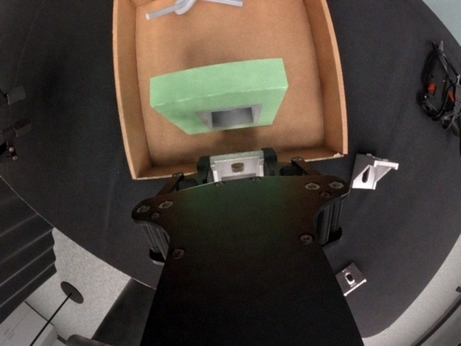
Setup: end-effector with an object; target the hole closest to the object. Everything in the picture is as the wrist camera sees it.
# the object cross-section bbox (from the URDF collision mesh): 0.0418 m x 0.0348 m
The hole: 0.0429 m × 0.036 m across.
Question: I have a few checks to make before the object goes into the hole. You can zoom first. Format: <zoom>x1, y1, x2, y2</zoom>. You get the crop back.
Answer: <zoom>160, 70, 280, 190</zoom>
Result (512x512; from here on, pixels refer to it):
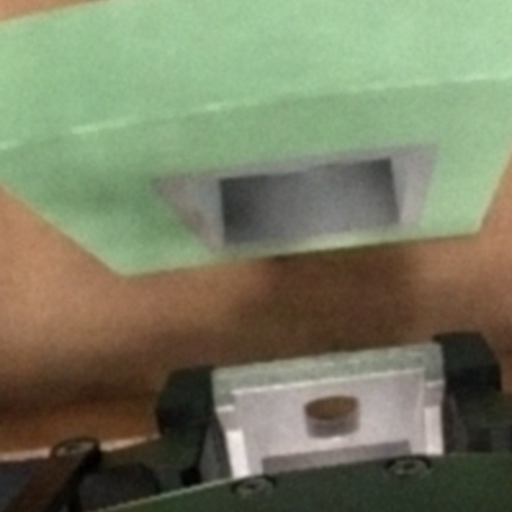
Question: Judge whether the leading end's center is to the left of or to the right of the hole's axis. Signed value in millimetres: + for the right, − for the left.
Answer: 0.5
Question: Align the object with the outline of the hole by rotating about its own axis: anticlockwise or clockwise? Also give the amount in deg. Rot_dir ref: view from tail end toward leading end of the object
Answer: anticlockwise, 2°
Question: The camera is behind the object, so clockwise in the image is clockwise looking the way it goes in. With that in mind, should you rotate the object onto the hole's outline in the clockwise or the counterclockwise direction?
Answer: Rotate it in the counterclockwise direction.
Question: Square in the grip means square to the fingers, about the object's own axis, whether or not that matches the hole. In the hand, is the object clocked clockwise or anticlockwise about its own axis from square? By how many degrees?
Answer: clockwise, 1°
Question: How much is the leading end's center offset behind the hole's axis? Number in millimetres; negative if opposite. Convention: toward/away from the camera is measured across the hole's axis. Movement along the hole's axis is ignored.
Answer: 0.4
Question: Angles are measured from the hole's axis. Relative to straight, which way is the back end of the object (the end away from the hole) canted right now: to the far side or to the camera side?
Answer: Camera side
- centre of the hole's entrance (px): (305, 206)
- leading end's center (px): (328, 390)
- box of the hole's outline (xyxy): [180, 154, 411, 247]
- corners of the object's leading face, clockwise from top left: (299, 355), (349, 349), (352, 418), (311, 423)
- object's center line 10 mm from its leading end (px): (335, 445)
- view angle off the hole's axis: 73°
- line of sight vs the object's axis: 70°
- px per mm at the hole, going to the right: 5.7
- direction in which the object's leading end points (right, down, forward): [-0.11, -0.95, 0.30]
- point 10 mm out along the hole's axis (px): (311, 260)
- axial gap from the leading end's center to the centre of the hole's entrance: 32.9 mm
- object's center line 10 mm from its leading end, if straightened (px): (335, 448)
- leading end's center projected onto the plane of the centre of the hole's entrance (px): (308, 206)
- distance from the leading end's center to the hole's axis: 0.7 mm
